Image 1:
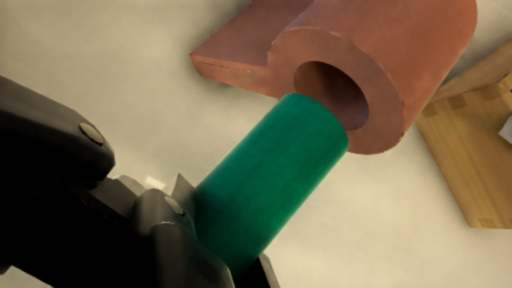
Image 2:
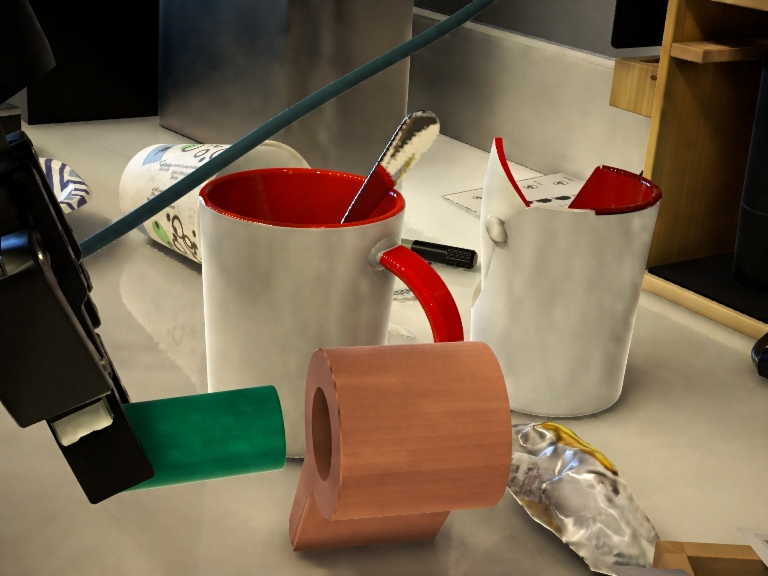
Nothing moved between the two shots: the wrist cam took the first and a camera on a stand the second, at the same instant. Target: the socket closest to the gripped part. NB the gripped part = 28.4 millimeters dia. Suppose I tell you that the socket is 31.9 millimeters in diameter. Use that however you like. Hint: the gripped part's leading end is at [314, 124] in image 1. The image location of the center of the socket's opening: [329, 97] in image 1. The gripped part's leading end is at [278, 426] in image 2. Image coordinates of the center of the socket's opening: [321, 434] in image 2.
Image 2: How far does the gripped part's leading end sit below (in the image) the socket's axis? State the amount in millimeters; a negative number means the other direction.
-3
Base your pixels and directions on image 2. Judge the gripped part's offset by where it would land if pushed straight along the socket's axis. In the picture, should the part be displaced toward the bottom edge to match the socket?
Yes
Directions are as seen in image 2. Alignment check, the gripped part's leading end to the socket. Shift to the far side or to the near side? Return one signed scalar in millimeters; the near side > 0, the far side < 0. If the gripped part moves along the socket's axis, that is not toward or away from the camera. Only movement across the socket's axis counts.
-3
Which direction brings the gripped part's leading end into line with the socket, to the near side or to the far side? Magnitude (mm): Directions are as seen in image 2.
Far side, 3 mm
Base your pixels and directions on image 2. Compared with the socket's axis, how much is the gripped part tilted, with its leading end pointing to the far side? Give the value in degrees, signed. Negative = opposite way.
-2
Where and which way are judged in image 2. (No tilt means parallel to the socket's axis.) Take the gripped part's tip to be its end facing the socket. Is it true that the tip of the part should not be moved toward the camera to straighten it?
Yes
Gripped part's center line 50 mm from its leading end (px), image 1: [212, 236]
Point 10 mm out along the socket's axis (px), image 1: [313, 115]
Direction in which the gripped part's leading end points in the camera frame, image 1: [0.65, -0.68, 0.33]
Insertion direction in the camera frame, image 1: [0.62, -0.67, 0.40]
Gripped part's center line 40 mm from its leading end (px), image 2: [157, 443]
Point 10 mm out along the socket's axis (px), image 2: [292, 435]
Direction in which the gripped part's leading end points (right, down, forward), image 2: [0.97, -0.11, 0.23]
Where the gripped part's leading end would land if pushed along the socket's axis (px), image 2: [322, 424]
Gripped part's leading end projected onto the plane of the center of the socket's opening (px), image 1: [338, 96]
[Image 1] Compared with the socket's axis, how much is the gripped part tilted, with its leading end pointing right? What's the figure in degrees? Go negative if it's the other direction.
1
